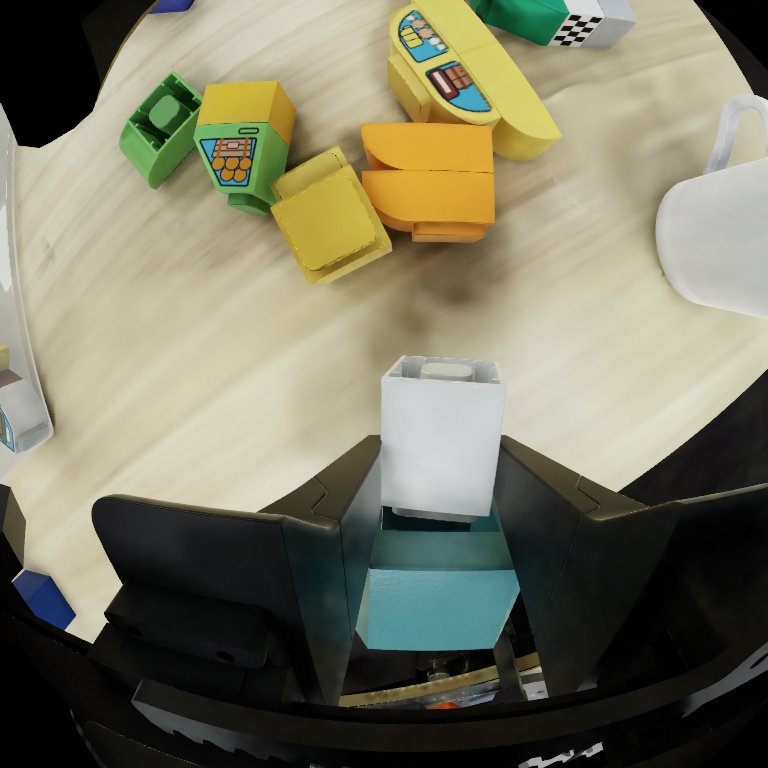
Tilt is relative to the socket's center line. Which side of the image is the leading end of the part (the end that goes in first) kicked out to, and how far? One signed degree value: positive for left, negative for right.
-2°

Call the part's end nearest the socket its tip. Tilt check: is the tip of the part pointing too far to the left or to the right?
right

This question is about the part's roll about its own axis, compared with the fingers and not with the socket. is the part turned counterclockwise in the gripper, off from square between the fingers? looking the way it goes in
no

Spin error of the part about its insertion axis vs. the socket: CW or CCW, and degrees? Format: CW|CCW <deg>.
CW 11
